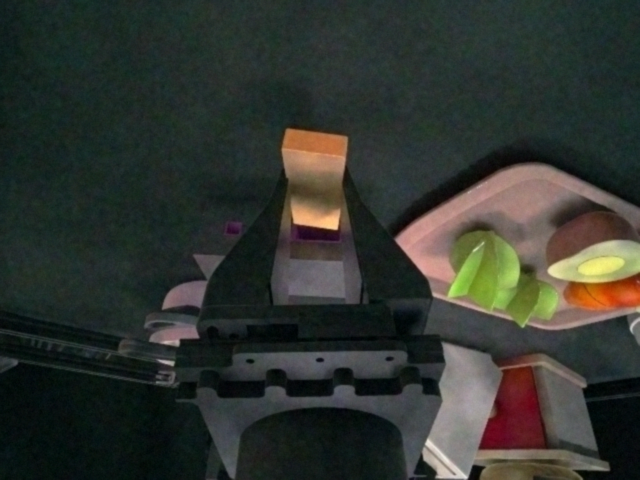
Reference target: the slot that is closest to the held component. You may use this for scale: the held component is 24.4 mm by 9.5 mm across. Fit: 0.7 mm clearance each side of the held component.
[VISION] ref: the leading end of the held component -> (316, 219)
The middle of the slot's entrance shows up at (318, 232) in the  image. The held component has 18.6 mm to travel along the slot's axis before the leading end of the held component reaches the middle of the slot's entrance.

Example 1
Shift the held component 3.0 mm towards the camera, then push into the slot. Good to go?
Not yet. That move goes the wrong way. Swing the held component's back end 11° away from the camera, pivoting on its leading end. Turn it 6° counterclockwise, as seen from its back end. Move the held component 3.0 mm away from the camera. Then slide it straight in.
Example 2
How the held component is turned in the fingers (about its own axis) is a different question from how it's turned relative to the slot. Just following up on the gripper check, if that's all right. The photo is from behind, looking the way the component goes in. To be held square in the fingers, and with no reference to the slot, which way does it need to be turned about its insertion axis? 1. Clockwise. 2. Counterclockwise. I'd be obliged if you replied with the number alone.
2
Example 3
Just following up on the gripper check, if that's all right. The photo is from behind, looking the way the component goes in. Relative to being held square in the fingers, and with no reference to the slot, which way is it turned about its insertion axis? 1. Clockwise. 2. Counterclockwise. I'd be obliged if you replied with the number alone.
1
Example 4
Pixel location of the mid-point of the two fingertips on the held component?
(316, 176)
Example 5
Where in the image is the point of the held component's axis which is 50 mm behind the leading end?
(315, 174)
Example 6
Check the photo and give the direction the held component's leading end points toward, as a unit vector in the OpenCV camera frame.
[0.00, 0.34, 0.94]
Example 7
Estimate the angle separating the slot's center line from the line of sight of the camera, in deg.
32°
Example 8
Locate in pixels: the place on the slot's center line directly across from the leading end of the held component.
(317, 214)
